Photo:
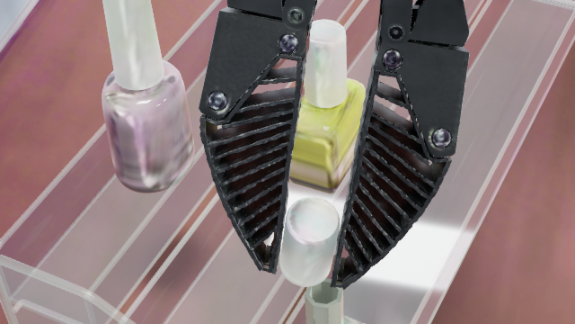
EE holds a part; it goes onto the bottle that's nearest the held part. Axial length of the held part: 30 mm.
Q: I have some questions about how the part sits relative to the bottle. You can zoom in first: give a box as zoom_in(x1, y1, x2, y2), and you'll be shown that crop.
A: zoom_in(200, 94, 430, 324)
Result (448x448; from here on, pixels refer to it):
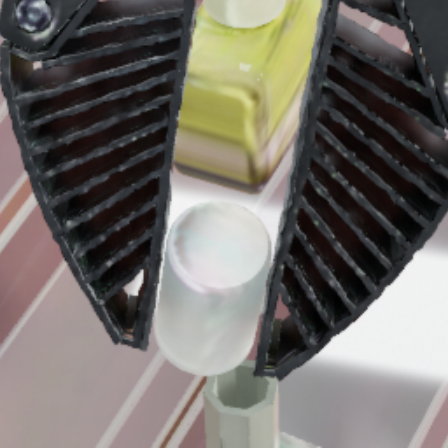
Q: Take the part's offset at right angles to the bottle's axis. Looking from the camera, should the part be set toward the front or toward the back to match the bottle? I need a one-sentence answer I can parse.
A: It should be set toward the front.
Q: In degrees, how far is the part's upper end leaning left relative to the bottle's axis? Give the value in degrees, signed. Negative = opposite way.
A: -6
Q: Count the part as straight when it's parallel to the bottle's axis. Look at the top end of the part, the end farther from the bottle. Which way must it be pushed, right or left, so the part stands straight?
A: Left
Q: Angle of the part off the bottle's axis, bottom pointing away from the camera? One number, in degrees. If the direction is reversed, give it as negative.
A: 16
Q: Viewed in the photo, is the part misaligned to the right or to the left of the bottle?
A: Left
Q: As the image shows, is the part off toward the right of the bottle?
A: No
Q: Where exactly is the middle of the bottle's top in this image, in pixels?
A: [240, 387]
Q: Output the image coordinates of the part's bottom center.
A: [204, 329]
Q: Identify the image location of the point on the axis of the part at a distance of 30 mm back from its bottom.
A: [219, 244]
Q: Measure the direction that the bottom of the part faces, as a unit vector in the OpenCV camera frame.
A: [-0.06, 0.50, 0.86]
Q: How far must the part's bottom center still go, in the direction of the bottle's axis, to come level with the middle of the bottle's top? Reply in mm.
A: 8 mm
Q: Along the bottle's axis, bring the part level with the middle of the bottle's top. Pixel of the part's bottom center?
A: [206, 362]
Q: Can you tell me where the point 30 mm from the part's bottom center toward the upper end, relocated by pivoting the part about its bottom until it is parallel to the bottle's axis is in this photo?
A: [198, 199]
